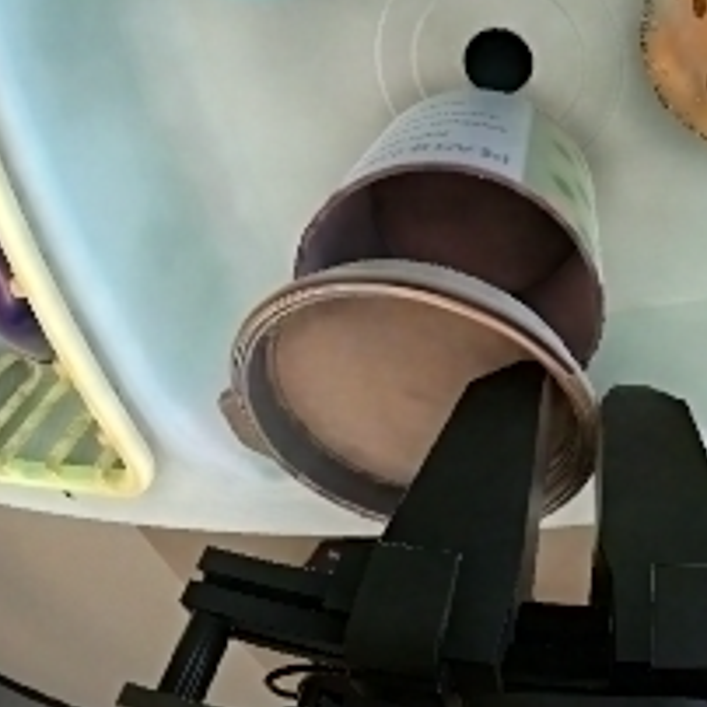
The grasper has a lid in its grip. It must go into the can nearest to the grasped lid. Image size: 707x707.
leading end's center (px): (418, 394)
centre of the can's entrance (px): (443, 313)
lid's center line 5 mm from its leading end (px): (411, 415)
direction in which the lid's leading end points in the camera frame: [0.16, -0.55, 0.82]
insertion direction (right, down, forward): [0.12, -0.47, 0.88]
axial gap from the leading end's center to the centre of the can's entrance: 19 mm
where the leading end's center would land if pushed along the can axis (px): (436, 334)
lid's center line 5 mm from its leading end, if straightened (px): (412, 413)
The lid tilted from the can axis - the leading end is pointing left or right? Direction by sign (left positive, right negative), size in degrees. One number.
-1
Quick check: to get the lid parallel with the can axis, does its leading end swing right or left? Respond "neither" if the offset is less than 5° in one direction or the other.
neither
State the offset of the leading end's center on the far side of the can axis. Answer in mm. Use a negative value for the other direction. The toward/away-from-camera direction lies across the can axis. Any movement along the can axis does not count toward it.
6
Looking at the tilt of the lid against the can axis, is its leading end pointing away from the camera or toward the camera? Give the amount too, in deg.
toward, 6°
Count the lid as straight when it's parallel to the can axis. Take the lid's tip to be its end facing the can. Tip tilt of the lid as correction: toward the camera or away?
As correction, the tip should be tilted 6° away from the camera.
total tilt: 6°
